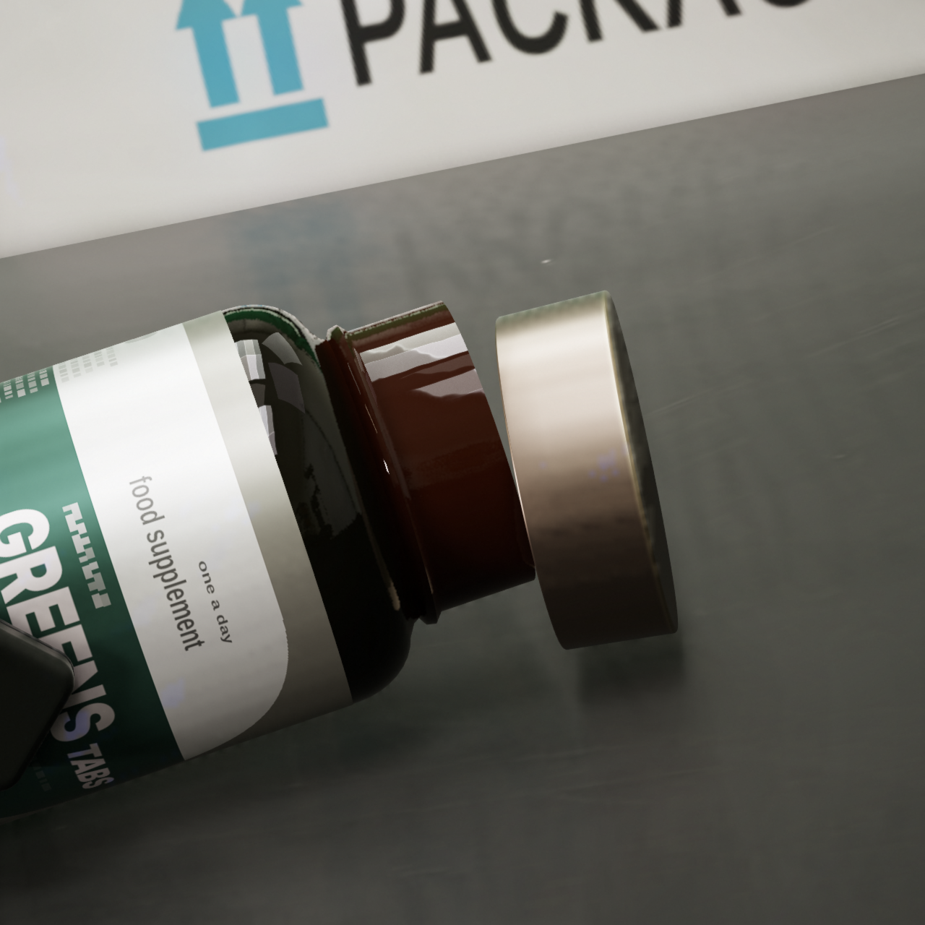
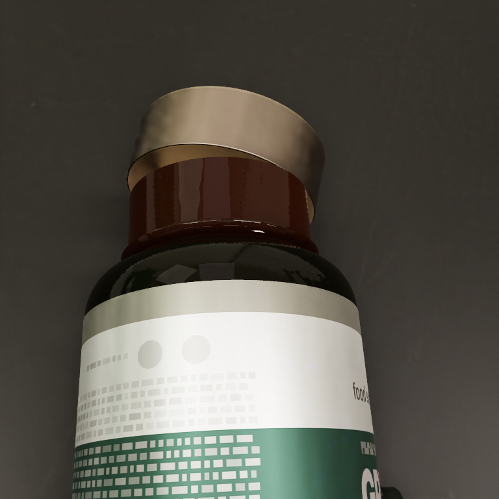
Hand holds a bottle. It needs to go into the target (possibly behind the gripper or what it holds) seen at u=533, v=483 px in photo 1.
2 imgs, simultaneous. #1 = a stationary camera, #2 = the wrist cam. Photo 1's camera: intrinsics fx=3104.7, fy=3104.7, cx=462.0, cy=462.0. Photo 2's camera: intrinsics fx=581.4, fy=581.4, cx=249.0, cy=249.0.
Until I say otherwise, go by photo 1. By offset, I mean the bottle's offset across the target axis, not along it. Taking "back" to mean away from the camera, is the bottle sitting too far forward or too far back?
too far forward
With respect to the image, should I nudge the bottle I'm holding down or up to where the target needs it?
down
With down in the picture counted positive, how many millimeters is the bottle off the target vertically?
-8 mm
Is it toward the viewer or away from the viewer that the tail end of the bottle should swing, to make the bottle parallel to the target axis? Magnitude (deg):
11° away
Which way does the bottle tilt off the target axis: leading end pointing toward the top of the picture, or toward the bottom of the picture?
Up
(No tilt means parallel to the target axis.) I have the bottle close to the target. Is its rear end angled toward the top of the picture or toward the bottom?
Bottom
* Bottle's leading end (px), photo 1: (486, 440)
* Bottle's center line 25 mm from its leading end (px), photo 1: (332, 492)
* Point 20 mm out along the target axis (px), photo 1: (407, 508)
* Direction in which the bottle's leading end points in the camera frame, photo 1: [0.94, -0.32, 0.08]
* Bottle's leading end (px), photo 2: (219, 203)
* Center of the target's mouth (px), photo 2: (220, 202)
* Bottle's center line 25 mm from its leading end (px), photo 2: (221, 296)
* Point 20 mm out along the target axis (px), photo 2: (205, 267)
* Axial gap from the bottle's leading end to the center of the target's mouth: 5 mm
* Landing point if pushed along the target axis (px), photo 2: (223, 186)
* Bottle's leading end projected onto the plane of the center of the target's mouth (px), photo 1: (521, 433)
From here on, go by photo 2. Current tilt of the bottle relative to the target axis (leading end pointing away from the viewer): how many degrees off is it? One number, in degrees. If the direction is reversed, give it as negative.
-2
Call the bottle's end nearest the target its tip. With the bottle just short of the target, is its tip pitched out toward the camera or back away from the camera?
Out toward the camera
